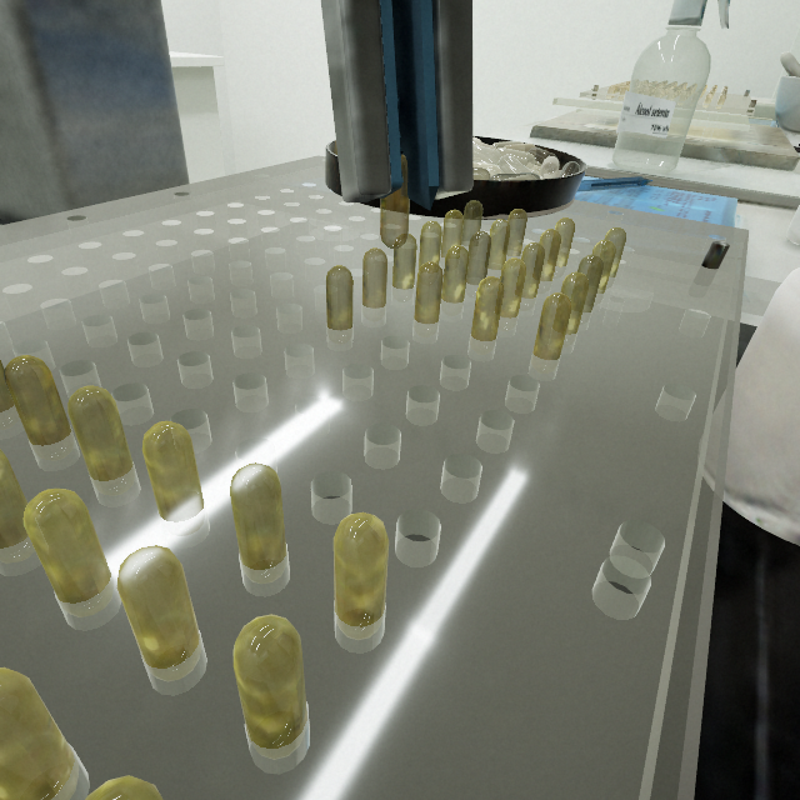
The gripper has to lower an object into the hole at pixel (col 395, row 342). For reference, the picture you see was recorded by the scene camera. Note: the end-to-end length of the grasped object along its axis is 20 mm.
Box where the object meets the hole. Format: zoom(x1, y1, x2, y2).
zoom(240, 150, 490, 400)
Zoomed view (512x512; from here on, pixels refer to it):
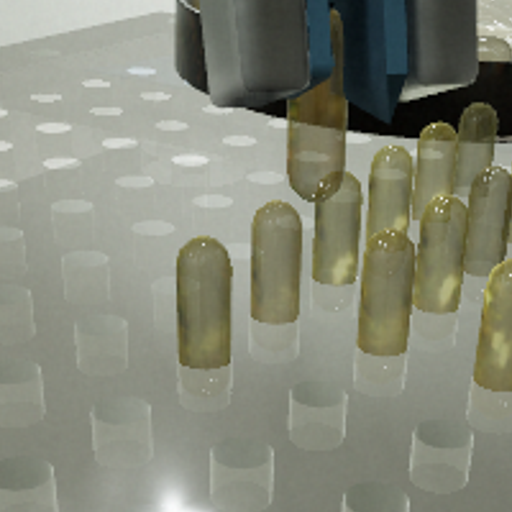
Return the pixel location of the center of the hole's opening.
(318, 393)
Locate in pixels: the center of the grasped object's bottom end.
(315, 201)
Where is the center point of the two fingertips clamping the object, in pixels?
(336, 86)
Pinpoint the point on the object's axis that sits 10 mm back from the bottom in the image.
(317, 105)
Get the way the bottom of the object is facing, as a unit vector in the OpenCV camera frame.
[-0.03, 0.86, 0.51]
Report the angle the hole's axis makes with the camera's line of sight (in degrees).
62
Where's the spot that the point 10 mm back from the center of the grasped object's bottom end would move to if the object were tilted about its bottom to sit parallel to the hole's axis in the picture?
(319, 106)
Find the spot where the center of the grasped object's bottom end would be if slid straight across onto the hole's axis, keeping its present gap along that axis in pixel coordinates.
(327, 229)
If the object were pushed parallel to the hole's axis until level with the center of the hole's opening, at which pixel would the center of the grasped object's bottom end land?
(307, 359)
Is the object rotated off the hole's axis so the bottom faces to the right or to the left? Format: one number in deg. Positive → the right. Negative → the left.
+1
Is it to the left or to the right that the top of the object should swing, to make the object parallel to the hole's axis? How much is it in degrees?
1° right
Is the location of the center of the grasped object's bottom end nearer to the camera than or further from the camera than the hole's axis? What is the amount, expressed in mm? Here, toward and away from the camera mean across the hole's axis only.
8.5 mm further
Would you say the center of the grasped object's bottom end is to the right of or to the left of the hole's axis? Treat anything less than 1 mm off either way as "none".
left
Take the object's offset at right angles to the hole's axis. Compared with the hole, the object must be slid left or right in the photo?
Right
